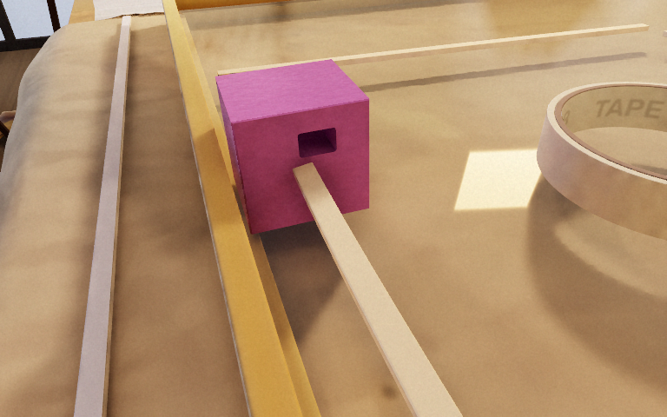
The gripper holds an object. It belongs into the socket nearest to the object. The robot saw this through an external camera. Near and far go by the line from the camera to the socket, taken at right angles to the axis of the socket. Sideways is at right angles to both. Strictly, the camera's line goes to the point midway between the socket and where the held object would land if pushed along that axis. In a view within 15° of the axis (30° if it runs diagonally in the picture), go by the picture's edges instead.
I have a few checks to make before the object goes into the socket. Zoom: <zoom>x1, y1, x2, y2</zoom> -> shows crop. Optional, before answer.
<zoom>230, 110, 370, 250</zoom>
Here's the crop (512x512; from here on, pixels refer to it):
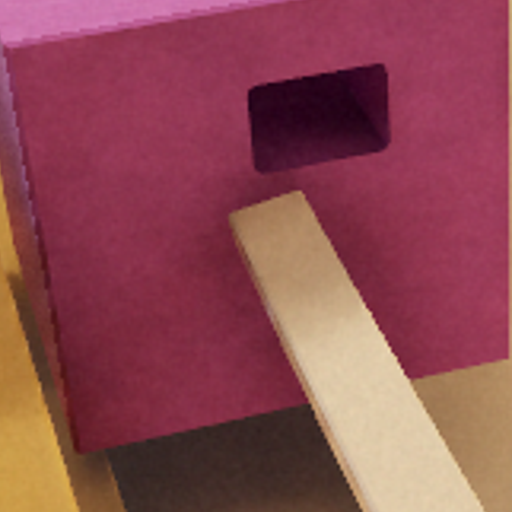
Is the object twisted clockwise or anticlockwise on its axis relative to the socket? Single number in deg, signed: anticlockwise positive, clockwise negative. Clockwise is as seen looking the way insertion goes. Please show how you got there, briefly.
Across its leading end, its midline runs from (231, 232) to (305, 205)
Matched to the socket, that would run from (230, 227) to (306, 211)
So it's rolled about 9° anticlockwise
So: +9
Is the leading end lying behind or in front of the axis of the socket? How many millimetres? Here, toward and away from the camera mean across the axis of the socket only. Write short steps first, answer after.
Leading end at (268, 219), socket at (320, 119)
Gap along the axis ≈ 1.9 mm
Pushed straight in, it lands at (262, 206)
Its miss has a component of 46.9 px away from the viewer
Scale that way ≈ 11.4 px/mm
Offset = 46.9 / 11.4 = 4.1 mm
So: behind, 4.1 mm
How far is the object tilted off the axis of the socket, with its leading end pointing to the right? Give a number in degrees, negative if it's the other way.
-2
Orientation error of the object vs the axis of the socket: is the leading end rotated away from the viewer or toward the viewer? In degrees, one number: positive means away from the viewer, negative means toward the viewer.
+2
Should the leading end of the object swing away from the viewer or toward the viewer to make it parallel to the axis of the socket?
toward
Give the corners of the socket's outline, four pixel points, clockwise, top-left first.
(246, 87), (387, 61), (390, 149), (254, 176)
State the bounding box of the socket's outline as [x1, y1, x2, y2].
[246, 61, 390, 176]
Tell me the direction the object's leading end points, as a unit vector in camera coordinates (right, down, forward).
[-0.32, -0.50, 0.80]
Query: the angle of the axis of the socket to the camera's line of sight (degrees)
31 degrees
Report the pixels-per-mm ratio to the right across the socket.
13.5
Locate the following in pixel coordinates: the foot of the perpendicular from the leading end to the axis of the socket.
(327, 130)
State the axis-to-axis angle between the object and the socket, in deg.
3 degrees
